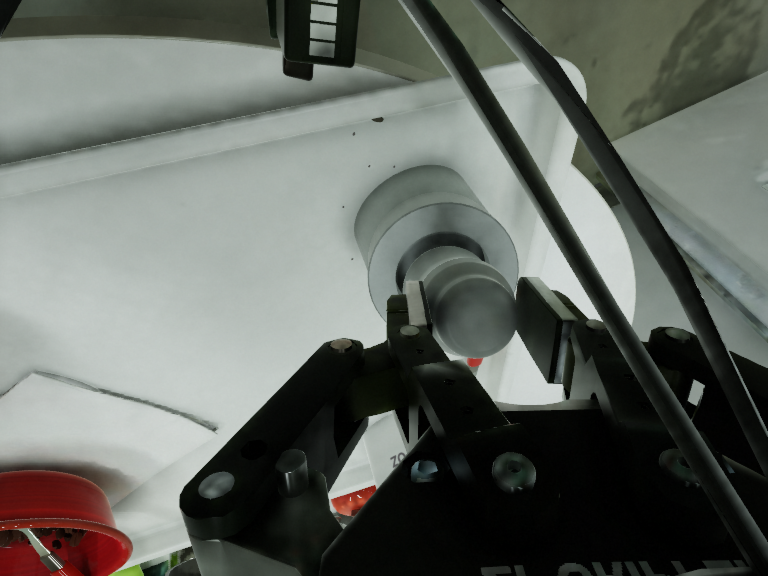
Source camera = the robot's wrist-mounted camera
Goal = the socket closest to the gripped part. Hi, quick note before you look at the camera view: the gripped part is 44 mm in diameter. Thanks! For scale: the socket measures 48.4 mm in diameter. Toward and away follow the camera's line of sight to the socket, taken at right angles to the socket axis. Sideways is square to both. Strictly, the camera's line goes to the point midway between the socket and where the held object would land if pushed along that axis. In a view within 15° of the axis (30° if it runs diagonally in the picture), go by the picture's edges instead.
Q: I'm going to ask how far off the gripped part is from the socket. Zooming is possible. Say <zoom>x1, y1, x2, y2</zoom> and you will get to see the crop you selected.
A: <zoom>320, 160, 630, 470</zoom>
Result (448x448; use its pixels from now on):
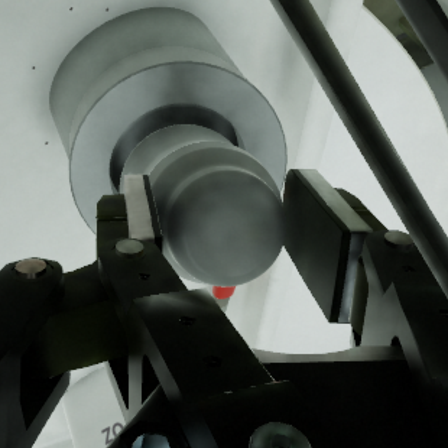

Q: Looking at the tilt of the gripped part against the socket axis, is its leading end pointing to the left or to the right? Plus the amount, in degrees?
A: 5° left

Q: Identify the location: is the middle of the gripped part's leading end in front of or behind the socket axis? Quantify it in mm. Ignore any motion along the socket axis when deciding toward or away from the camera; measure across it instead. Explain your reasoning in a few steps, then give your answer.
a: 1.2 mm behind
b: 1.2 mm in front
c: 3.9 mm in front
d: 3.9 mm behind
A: Leading end at (183, 188), socket at (178, 170)
Gap along the axis ≈ 7.1 mm
Pushed straight in, it lands at (180, 180)
Its miss has a component of 10.2 px away from the viewer
Scale that way ≈ 2.62 px/mm
Offset = 10.2 / 2.62 = 3.9 mm
Answer: d

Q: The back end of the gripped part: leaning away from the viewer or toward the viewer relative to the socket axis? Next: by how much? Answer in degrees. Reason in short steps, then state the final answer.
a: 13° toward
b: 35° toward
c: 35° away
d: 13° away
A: If it were straight, the gripped part would be seen about 25° from end-on
It's seen about 12° from end-on
Its back end leans 25 - 12 = 13° toward the viewer, so its leading end points away from the viewer
Answer: a
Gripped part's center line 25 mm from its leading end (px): (196, 200)
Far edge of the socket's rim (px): (201, 227)
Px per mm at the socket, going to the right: 2.9
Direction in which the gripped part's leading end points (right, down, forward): [-0.02, -0.14, 0.99]
